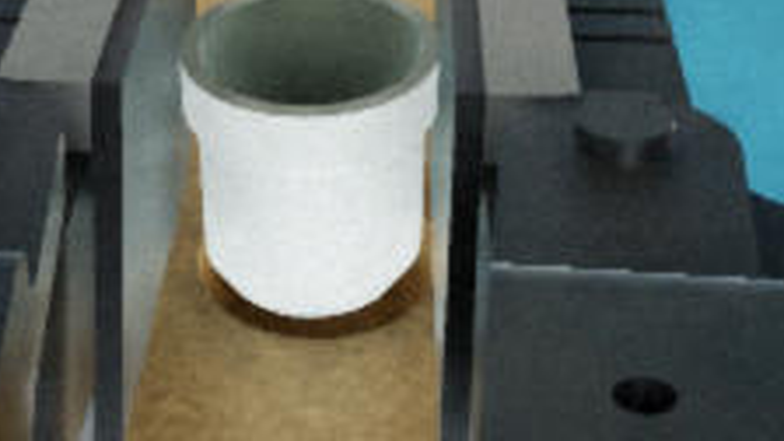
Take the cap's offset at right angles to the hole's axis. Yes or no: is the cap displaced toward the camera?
Yes

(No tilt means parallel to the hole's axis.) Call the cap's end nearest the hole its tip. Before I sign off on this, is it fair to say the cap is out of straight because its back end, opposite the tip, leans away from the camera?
Yes

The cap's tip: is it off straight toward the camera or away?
Toward, by 3.9°.

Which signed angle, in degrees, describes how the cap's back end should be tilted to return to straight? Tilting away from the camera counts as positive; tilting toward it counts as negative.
-3.9°
